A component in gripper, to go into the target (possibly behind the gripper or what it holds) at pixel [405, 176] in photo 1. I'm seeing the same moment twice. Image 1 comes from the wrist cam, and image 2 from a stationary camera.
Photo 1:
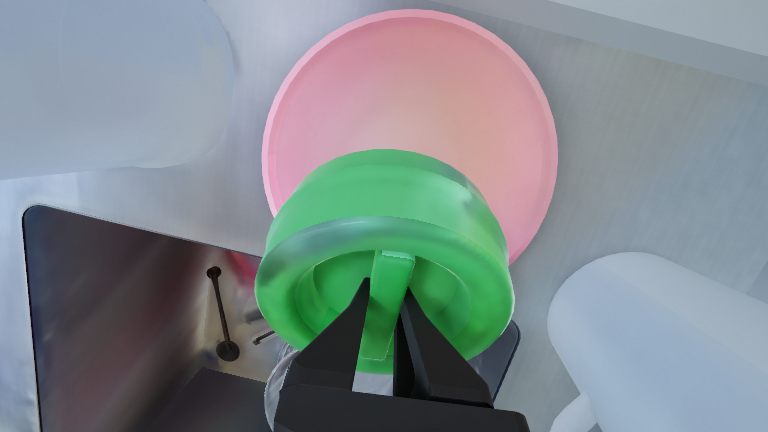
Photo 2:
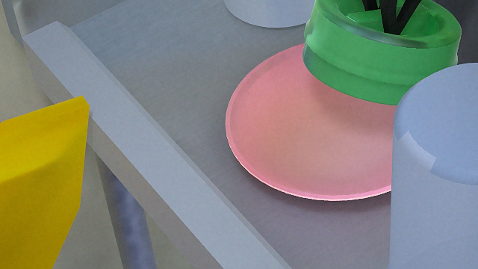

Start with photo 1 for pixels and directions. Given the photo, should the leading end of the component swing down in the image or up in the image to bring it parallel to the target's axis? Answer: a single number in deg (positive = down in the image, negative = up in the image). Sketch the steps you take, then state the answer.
Leading end at (387, 239)
50 mm back along its center line: (382, 309)
If it were straight, that would be at (382, 277)
The difference has a component of 36.9 px down in the image
At about 1.87 px/mm, that's 36.9 / 1.87 = 19.7 mm
Its rear end leans asin(19.7 / 50) = 23° that way, so its leading end points up in the image
Answer: 23
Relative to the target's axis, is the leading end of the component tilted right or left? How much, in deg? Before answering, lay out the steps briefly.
Leading end at (387, 239)
50 mm back along its center line: (382, 309)
If it were straight, that would be at (382, 277)
The difference has a component of 0.6 px left
At about 2.08 px/mm, that's 0.6 / 2.08 = 0.3 mm
Its rear end leans asin(0.3 / 50) = 0° that way
Answer: 0 degrees
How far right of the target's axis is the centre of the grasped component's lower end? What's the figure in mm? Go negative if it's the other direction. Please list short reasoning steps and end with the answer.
Leading end at (387, 239), target at (405, 176)
Gap along the axis ≈ 30.1 mm
Pushed straight in, it lands at (389, 224)
Its miss has a component of 15.6 px left
Scale that way ≈ 1.46 px/mm
Offset = 15.6 / 1.46 = 10.7 mm
Answer: -10.7
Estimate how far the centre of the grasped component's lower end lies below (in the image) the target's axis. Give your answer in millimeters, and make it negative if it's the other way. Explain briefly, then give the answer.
Leading end at (387, 239), target at (405, 176)
Gap along the axis ≈ 30.1 mm
Pushed straight in, it lands at (389, 224)
Its miss has a component of 48.9 px down in the image
Scale that way ≈ 1.42 px/mm
Offset = 48.9 / 1.42 = 34.4 mm
Answer: 34.4
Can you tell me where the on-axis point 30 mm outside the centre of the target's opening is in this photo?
(406, 184)
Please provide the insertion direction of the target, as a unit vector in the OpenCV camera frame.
[0.06, -0.28, 0.96]
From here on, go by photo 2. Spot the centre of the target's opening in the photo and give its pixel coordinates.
(339, 113)
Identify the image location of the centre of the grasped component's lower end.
(374, 70)
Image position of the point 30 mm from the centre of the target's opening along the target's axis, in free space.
(338, 88)
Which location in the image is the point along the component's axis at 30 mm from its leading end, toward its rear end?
(382, 38)
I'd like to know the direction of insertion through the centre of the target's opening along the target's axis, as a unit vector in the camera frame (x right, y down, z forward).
[0.10, 0.71, 0.70]
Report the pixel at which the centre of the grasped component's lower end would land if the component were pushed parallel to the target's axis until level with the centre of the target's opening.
(375, 96)
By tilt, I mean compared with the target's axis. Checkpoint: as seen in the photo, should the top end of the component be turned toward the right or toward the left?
left
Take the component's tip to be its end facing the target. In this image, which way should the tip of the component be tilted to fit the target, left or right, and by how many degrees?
Right, 16 degrees
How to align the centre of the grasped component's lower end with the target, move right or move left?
Left
